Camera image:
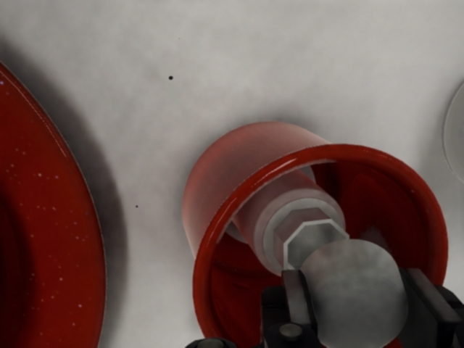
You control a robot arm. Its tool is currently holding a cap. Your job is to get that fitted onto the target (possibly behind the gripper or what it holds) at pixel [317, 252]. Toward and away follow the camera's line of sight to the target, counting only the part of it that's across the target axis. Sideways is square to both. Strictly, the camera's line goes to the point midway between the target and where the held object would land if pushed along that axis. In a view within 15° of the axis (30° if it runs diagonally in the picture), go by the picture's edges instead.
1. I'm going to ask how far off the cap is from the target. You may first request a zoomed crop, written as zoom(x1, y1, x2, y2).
zoom(230, 148, 430, 348)
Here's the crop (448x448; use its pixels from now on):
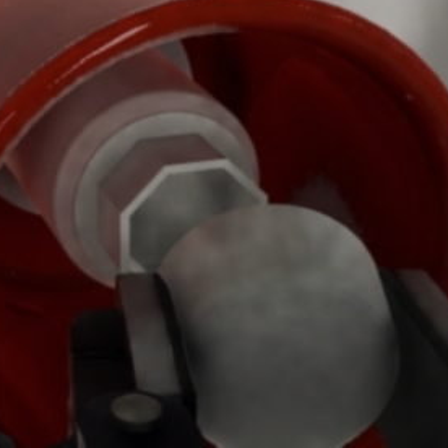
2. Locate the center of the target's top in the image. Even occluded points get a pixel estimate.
(196, 234)
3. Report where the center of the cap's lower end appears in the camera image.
(264, 305)
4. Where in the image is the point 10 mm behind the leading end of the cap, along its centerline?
(277, 349)
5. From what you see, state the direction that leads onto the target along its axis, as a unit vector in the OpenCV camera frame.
[-0.22, -0.28, 0.94]
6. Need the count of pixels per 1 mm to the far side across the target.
5.4
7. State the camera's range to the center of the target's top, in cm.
19.0 cm
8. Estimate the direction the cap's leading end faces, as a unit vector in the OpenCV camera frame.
[0.02, -0.39, 0.92]
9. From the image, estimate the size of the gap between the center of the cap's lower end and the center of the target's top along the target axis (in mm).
24.3
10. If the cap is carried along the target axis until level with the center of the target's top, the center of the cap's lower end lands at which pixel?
(198, 232)
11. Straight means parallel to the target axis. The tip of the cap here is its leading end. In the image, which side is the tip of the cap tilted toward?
Right
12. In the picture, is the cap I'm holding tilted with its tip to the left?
No
